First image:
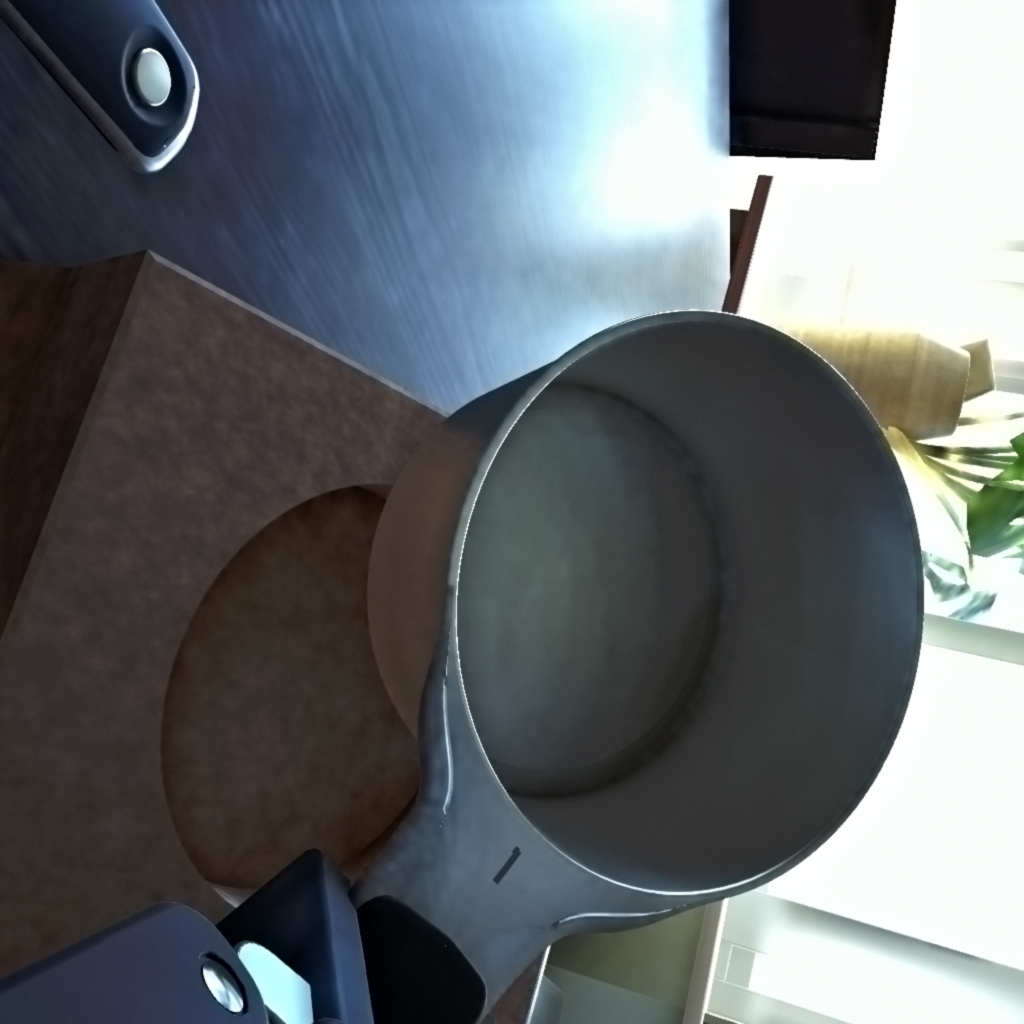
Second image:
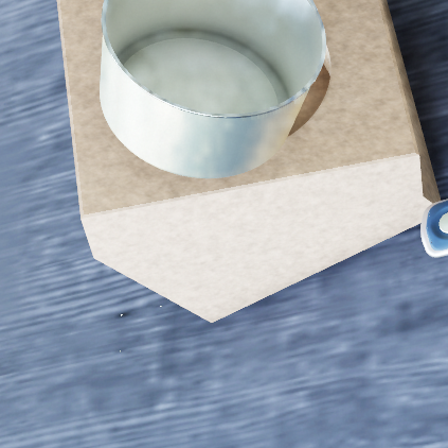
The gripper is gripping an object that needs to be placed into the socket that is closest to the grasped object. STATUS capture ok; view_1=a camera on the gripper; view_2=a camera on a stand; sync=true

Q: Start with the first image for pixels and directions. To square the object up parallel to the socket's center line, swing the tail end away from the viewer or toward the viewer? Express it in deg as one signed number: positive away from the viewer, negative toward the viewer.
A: 17

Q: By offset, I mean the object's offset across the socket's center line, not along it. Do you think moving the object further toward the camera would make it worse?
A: No

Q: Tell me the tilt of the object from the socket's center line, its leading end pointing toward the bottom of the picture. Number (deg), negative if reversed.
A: 0

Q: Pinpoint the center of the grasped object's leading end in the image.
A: (563, 588)

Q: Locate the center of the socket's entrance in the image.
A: (371, 704)

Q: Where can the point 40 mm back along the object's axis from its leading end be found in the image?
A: (695, 602)

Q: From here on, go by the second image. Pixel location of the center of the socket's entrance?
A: (231, 73)

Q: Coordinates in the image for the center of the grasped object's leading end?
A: (196, 102)

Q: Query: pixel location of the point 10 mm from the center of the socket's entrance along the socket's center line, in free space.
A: (229, 58)

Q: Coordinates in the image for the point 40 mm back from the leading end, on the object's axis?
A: (212, 36)

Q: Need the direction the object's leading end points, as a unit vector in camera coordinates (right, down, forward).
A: [-0.17, 0.65, 0.74]

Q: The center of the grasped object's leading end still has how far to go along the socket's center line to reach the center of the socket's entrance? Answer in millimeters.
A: 24.6 mm

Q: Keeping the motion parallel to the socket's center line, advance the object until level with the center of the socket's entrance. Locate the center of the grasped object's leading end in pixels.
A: (204, 138)

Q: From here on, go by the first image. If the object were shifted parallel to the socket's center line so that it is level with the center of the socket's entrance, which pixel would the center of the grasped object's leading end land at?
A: (475, 573)
